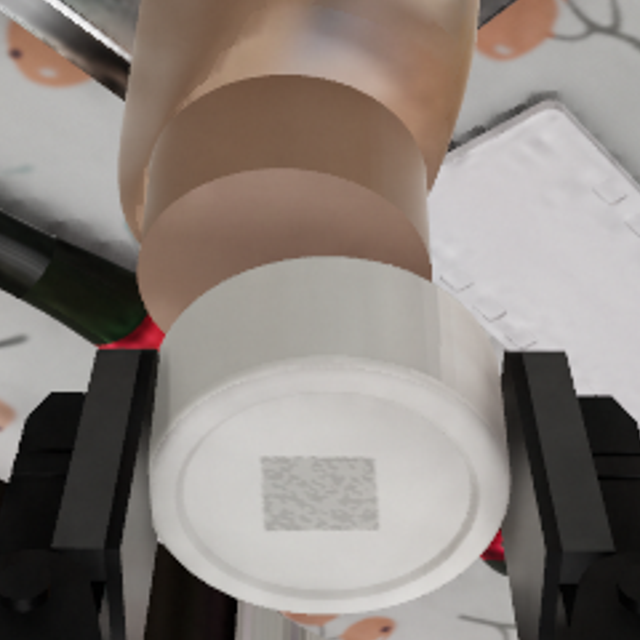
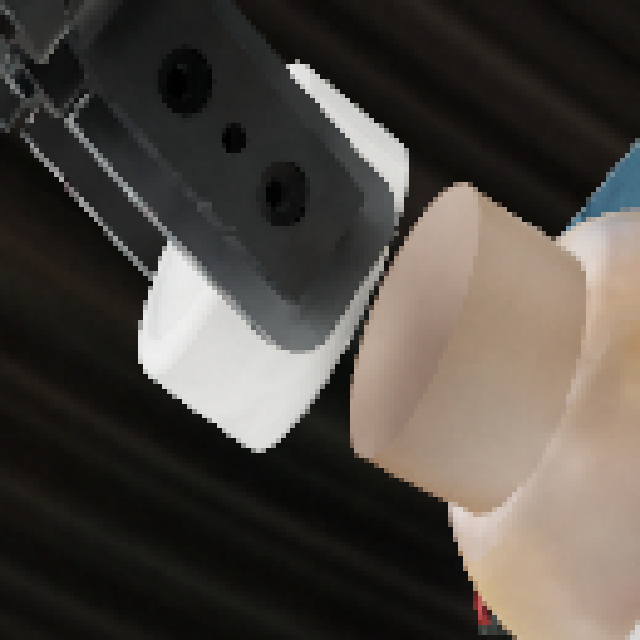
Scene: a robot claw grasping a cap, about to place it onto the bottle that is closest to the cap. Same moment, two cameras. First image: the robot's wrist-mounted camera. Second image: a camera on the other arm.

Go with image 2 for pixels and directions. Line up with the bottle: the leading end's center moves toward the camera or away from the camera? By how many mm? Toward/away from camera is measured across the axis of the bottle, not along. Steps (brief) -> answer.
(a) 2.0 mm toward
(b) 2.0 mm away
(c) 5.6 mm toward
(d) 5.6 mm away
Image 2: leading end at (322, 293), bottle at (410, 317)
Image 1: leading end at (326, 388), bottle at (284, 281)
Let g be the gap along the axis, d the offset away from image 2's camera, and s the offset downward in image 2
s ≈ 3.1 mm
In image 2 it looks 11.9 mm out along the axis: 0.95 g + 0.31 d = 11.9
In image 1 it looks 5.4 mm across the axis (right is positive): -1.0 d - 0.07 s = 5.4
Solving: g = 14.4 mm, d = -5.6 mm
Answer: d

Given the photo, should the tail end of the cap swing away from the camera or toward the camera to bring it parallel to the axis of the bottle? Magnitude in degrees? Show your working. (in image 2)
If it were straight, the cap would be seen about 75° from end-on
It's seen about 75° from end-on
Its tail end leans 75 - 75 = 0°
Answer: 0°

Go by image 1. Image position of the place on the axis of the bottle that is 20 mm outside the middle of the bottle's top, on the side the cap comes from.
(280, 403)

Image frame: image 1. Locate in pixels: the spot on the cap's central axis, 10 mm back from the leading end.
(326, 449)

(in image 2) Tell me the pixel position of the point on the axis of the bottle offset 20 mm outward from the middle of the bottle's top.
(288, 241)

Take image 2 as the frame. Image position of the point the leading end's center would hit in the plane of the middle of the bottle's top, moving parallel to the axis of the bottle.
(412, 347)

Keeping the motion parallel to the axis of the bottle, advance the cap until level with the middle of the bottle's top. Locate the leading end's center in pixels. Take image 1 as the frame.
(326, 302)
